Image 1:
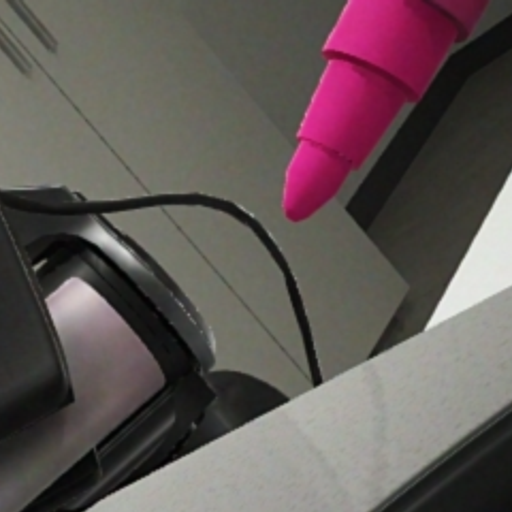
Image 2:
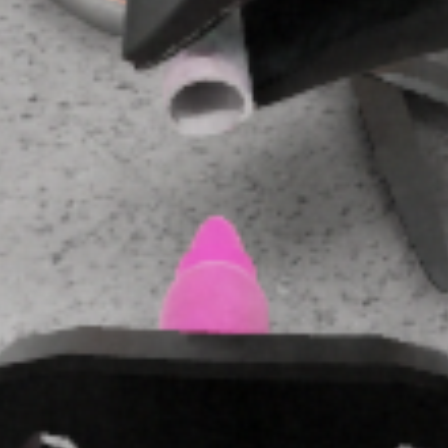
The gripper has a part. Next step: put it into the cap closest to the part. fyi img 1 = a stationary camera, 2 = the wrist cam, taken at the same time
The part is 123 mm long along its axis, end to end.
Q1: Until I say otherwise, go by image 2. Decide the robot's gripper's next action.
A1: Swing the part's rear end 4° right and 23° farther from the camera, pivoting on its leading end. Shift the part 2.9 mm closer to the camera. Then push it straight in.
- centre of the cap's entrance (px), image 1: (117, 332)
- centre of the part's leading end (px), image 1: (290, 220)
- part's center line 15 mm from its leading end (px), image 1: (360, 95)
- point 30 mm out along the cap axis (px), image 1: (326, 153)
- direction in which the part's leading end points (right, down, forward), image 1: [-0.47, 0.88, 0.09]
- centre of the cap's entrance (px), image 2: (206, 106)
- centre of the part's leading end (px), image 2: (217, 221)
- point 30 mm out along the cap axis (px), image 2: (223, 248)
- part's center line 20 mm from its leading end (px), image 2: (215, 288)
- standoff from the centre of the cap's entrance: 22.3 mm
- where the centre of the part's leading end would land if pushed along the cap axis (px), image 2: (205, 118)
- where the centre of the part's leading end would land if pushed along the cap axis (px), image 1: (134, 353)
